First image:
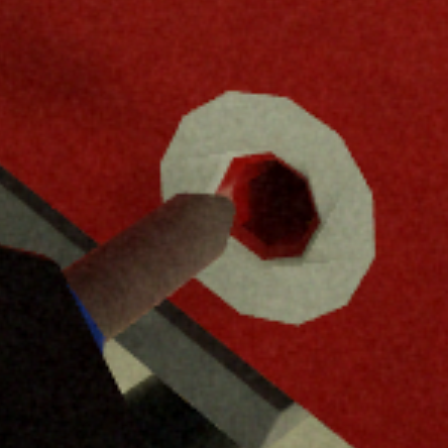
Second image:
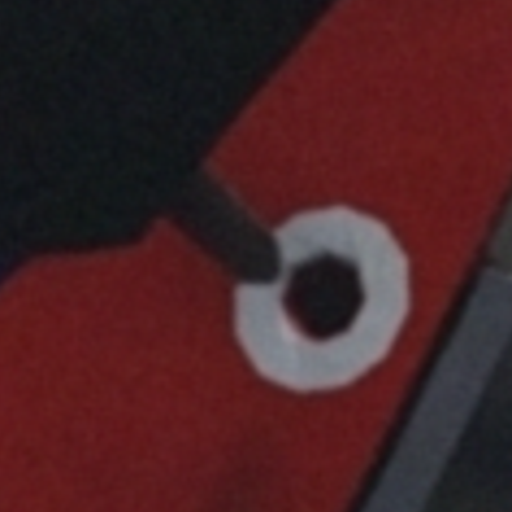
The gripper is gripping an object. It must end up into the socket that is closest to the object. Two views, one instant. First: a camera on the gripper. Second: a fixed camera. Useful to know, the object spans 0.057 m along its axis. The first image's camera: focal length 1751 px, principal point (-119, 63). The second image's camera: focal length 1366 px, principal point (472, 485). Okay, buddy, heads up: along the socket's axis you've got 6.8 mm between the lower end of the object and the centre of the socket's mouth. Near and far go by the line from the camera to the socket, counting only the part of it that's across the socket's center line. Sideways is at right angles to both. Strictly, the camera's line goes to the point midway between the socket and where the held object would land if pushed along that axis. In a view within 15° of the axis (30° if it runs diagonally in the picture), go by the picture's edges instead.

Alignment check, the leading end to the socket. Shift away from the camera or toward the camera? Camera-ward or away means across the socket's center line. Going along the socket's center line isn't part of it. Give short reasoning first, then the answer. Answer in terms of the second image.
The second image: leading end at (272, 275), socket at (320, 298)
The first image: leading end at (224, 206), socket at (263, 208)
Let g be the gap along the axis, d the offset away from the second image's camera, and s the offset downward in the second image
s ≈ 1.2 mm
In the second image it looks 5.3 mm out along the axis: 0.51 g + 0.86 d - 0.01 s = 5.3
In the first image it looks 2.5 mm out along the axis: 0.58 g - 0.79 d + 0.19 s = 2.5
Solving: g = 6.8 mm, d = 2.1 mm
So: Toward

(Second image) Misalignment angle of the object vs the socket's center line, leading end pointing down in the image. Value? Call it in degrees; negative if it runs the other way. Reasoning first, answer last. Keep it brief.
Leading end at (272, 275)
10 mm back along its center line: (230, 234)
If it were straight, that would be at (226, 239)
The difference has a component of 6.2 px up in the image
At about 10.48 px/mm, that's 6.2 / 10.48 = 0.6 mm
Its back end leans asin(0.6 / 10) = 3° that way, so its leading end points down in the image
So: 3
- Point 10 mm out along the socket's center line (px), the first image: (199, 245)
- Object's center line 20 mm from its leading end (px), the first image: (91, 300)
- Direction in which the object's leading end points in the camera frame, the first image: [0.62, -0.28, 0.73]
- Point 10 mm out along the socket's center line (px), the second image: (279, 265)
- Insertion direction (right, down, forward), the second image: [0.30, 0.20, 0.93]
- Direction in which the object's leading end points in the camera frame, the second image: [0.27, 0.24, 0.93]
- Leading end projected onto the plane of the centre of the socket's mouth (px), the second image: (300, 297)
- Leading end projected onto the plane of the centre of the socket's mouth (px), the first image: (267, 182)
